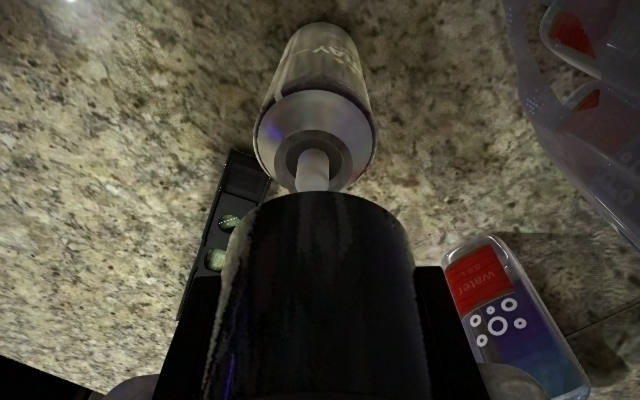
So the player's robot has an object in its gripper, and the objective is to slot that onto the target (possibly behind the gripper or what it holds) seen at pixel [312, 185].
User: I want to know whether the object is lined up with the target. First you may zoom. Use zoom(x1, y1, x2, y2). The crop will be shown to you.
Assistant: zoom(200, 100, 500, 400)
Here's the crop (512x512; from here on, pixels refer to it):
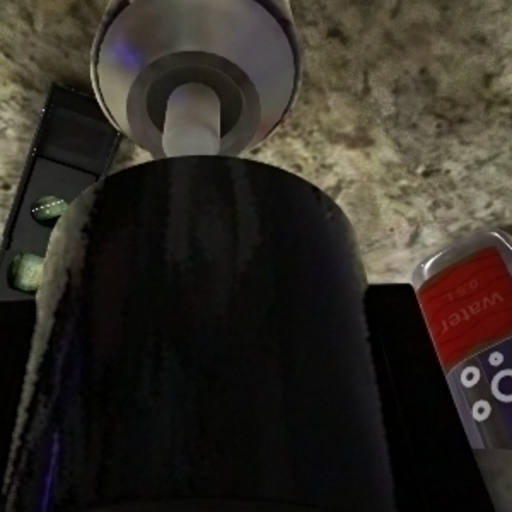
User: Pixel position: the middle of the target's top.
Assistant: (191, 146)
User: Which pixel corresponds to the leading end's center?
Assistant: (203, 273)
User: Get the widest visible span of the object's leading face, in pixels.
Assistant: 312 px
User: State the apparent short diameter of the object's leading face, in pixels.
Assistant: 206 px
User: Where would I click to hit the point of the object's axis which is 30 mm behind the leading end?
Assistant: (203, 448)
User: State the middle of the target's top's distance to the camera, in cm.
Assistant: 13.1 cm
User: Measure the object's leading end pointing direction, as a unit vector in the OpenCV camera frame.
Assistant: [0.00, -0.65, 0.76]
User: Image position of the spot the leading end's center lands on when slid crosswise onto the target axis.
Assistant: (185, 251)
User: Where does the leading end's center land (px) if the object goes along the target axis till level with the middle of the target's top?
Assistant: (205, 166)
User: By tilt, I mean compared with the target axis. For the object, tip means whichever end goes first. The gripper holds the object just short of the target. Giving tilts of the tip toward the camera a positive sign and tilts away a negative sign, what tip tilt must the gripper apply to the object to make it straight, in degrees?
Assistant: -5.8°
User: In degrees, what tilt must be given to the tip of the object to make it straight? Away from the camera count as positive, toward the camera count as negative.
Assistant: +5.8°
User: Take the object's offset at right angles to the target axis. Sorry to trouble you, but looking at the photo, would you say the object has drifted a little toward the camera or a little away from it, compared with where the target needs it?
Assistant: away
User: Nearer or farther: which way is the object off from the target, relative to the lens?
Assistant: Farther
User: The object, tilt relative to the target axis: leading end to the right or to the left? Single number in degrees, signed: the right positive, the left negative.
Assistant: -0.8
